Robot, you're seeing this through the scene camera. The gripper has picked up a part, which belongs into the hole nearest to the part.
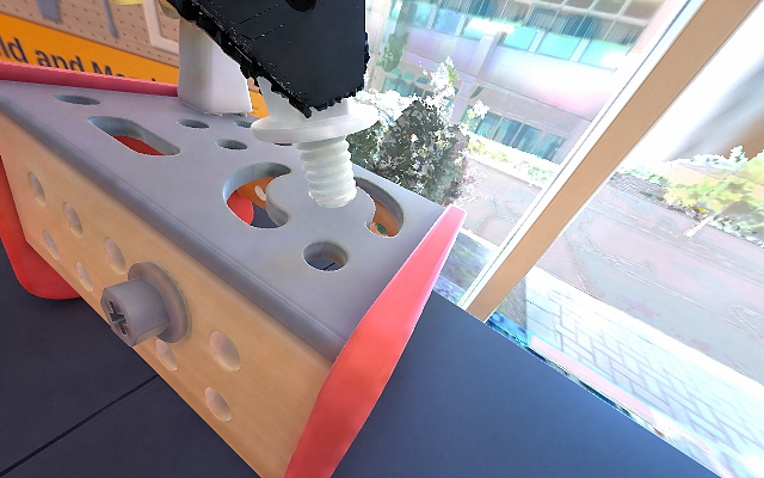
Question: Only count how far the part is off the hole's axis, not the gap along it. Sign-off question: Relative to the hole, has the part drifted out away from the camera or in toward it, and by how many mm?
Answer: Out away from the camera, 8.1 mm

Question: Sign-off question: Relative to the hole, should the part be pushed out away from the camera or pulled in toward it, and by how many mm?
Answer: In toward the camera, 8.1 mm

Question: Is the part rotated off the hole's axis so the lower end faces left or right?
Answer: Right

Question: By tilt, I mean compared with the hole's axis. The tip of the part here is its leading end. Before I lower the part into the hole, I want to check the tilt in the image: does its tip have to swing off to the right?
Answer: No
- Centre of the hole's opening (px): (326,254)
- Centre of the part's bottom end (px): (336,199)
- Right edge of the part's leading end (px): (356,197)
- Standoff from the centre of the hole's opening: 18.1 mm
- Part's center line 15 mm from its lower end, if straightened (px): (346,155)
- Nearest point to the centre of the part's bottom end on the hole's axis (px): (335,210)
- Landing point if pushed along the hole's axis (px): (328,241)
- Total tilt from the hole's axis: 22°
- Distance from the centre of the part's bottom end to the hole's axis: 8.1 mm
